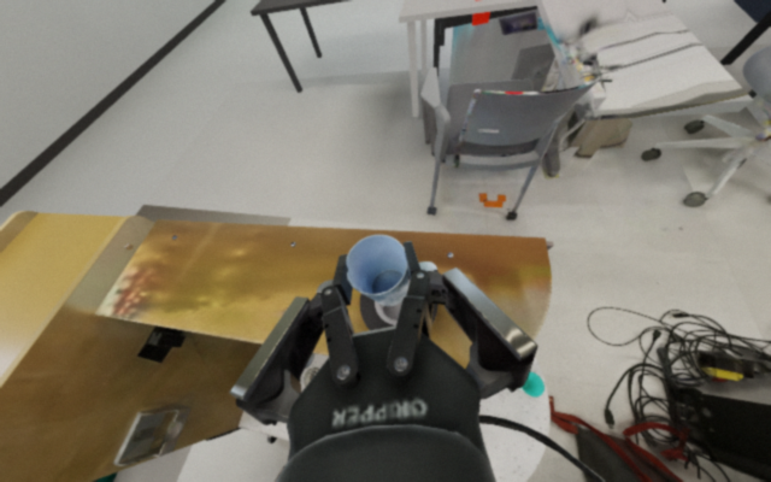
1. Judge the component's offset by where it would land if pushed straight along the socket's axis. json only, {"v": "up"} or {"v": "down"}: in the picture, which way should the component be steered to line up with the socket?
{"v": "down"}
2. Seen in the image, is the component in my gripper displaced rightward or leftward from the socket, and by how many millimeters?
Leftward, 4 mm
